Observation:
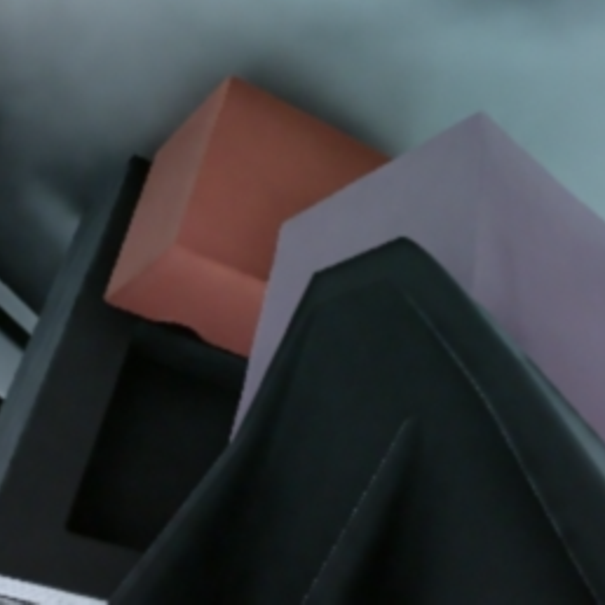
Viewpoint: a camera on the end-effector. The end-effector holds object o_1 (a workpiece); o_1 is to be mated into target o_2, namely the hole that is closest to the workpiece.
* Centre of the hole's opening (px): (204, 451)
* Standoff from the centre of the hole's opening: 52.6 mm
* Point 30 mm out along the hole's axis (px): (281, 422)
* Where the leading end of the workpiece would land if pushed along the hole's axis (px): (202, 450)
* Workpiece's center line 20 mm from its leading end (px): (475, 346)

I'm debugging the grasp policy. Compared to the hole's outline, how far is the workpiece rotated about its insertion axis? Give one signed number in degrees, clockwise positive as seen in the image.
3°

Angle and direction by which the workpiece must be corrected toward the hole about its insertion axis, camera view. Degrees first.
3° counterclockwise
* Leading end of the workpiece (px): (355, 392)
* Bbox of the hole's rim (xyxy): [62, 319, 319, 588]
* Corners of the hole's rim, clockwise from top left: (138, 319), (319, 388), (272, 588), (62, 530)

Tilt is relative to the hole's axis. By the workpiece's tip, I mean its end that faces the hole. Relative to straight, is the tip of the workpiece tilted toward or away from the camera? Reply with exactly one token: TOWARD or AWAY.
TOWARD

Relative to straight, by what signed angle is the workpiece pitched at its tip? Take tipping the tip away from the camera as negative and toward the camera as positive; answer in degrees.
+16°

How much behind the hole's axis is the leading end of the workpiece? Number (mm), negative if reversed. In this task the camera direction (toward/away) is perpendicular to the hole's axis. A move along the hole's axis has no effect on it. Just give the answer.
-0.4

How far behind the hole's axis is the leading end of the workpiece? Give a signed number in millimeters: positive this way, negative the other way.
-0.4
